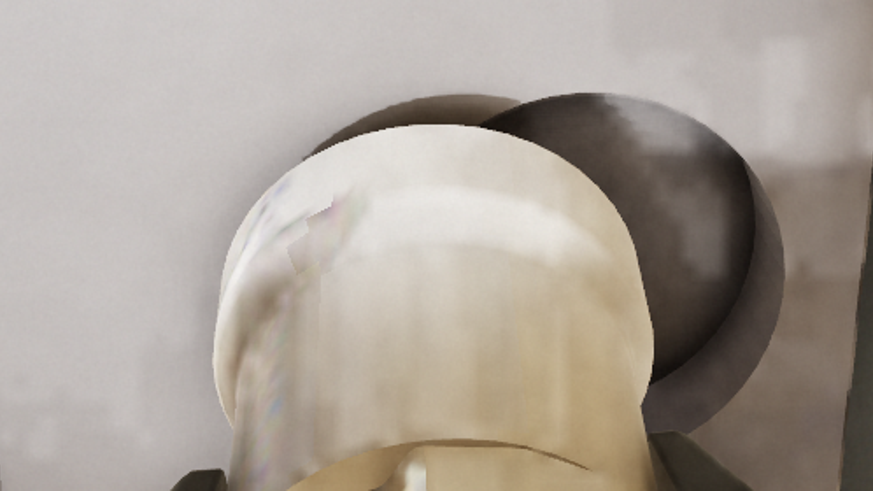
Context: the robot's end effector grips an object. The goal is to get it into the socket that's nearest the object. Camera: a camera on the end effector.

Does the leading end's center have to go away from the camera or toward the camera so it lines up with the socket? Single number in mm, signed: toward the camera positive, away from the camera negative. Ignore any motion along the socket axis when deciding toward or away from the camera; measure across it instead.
-4

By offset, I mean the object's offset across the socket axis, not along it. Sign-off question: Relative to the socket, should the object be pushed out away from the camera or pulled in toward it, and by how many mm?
Out away from the camera, 4 mm

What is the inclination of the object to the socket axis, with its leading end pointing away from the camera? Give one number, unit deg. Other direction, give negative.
-13.2

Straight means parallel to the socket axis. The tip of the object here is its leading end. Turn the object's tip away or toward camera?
away

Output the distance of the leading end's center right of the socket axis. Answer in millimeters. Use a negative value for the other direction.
-15
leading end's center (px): [431, 297]
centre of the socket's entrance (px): [584, 288]
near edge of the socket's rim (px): [555, 95]
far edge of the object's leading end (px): [464, 446]
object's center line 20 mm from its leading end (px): [439, 447]
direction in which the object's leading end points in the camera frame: [-0.06, -0.53, 0.85]
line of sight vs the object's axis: 39.5°
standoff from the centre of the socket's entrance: 5 mm
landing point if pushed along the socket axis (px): [430, 277]
